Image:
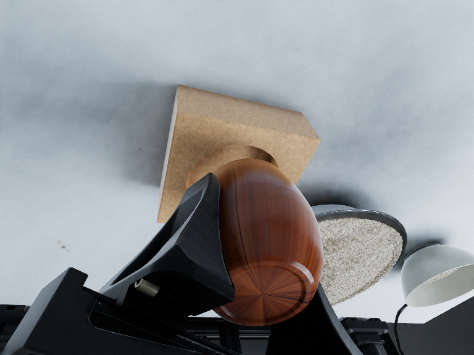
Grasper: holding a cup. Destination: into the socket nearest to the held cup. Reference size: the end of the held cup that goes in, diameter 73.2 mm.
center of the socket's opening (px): (234, 184)
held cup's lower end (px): (246, 197)
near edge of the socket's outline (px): (224, 146)
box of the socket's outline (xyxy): [186, 144, 279, 215]
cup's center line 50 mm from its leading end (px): (254, 246)
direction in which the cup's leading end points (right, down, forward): [-0.06, -0.50, 0.87]
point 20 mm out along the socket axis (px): (238, 202)
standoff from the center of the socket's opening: 20.9 mm
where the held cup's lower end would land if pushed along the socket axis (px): (241, 178)
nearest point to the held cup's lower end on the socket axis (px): (238, 203)
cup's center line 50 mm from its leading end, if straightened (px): (262, 256)

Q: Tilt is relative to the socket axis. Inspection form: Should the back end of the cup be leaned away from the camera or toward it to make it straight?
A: The back end should be leaned 12° away from the camera.

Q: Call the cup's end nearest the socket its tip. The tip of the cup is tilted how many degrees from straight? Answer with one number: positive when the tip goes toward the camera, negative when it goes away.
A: -12°

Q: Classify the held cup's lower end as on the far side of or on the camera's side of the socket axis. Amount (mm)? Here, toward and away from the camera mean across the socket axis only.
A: camera's side, 4.1 mm

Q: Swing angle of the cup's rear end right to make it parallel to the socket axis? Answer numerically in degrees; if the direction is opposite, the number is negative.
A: 4

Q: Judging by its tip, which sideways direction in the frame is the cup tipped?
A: Right

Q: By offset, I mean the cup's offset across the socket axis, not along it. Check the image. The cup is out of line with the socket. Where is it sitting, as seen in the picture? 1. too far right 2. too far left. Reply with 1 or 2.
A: 1

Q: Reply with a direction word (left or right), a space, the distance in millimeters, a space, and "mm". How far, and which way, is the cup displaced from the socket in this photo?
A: right 6.7 mm
